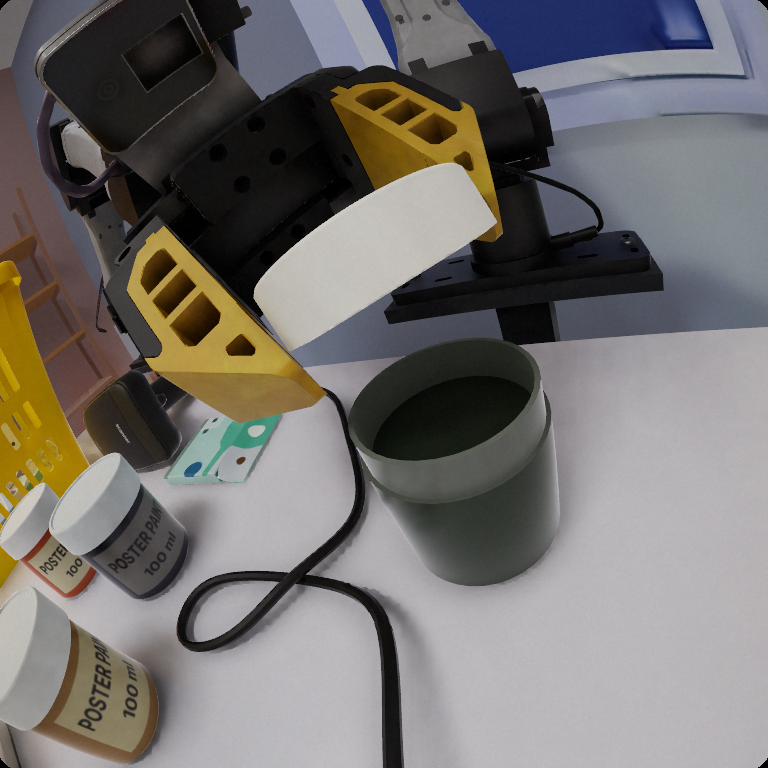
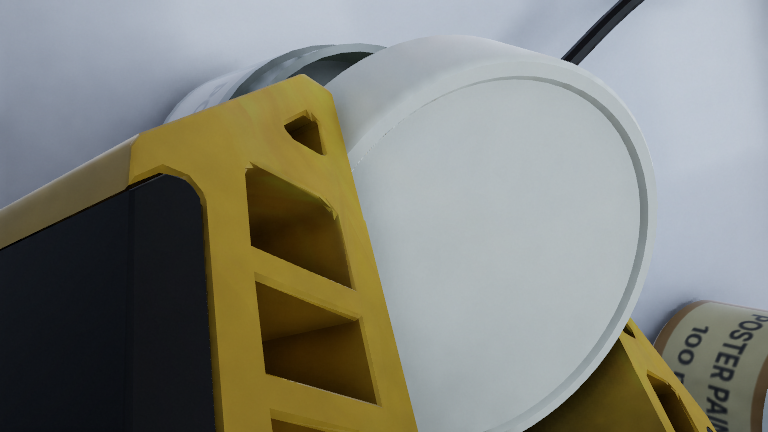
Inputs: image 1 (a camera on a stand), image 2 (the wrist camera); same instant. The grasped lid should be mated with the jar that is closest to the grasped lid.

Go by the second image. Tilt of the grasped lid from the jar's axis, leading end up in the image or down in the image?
Up
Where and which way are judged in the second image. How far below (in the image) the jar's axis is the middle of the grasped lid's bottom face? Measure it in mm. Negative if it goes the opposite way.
+6.1
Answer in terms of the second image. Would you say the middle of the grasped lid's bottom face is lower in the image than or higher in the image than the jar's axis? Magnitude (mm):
6.1 mm lower
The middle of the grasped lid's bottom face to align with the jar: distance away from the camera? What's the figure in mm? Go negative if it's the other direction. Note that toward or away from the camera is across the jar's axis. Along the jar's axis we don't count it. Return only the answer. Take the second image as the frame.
+2.9
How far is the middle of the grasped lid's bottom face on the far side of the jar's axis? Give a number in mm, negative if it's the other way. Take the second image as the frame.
-2.9
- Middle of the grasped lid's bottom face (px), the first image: (392, 284)
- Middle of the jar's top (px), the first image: (440, 390)
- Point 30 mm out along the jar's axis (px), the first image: (396, 275)
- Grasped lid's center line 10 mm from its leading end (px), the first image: (368, 247)
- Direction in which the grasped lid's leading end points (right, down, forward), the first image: [0.54, 0.81, 0.25]
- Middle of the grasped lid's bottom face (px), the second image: (432, 232)
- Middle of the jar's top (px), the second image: (367, 186)
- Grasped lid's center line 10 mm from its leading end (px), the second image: (470, 261)
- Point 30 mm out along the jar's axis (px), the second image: (468, 191)
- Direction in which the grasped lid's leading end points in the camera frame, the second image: [-0.43, -0.34, 0.83]
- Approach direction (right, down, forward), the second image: [-0.48, -0.06, 0.87]
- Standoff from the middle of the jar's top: 26.6 mm
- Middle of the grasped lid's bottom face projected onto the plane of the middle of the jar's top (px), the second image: (348, 220)
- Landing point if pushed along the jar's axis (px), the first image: (428, 379)
